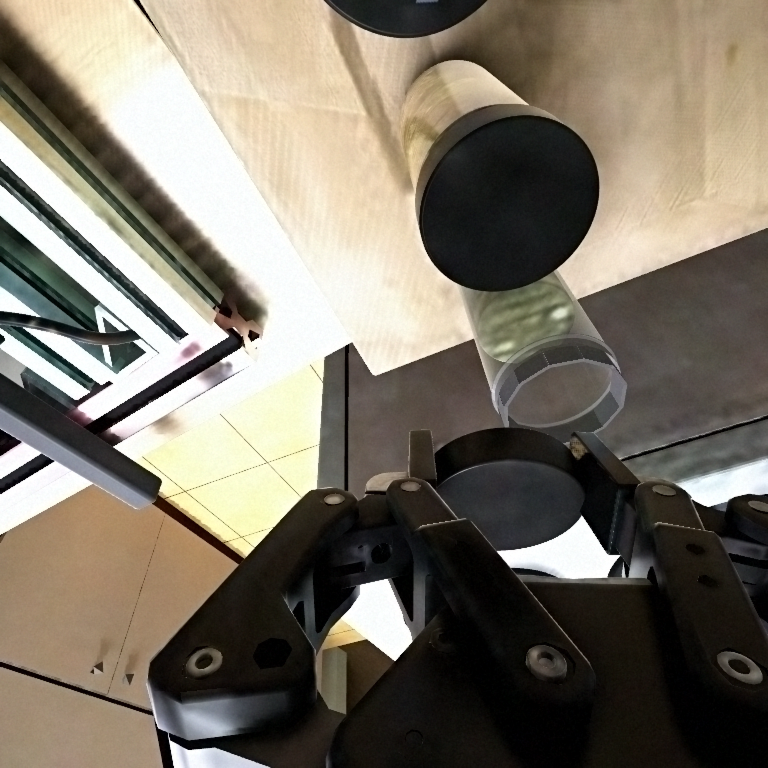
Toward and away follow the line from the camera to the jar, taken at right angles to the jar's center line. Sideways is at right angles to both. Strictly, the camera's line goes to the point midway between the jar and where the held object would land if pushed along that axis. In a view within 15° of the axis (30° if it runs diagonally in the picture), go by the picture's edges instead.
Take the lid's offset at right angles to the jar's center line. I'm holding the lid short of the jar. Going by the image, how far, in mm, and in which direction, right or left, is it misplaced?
29.3 mm, left

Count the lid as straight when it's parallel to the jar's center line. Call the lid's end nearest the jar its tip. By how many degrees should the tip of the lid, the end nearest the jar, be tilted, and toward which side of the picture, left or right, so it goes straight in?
5.2° to the left

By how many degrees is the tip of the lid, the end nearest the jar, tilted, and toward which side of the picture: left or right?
5.2° to the right

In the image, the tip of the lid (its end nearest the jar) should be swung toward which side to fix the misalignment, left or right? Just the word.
left
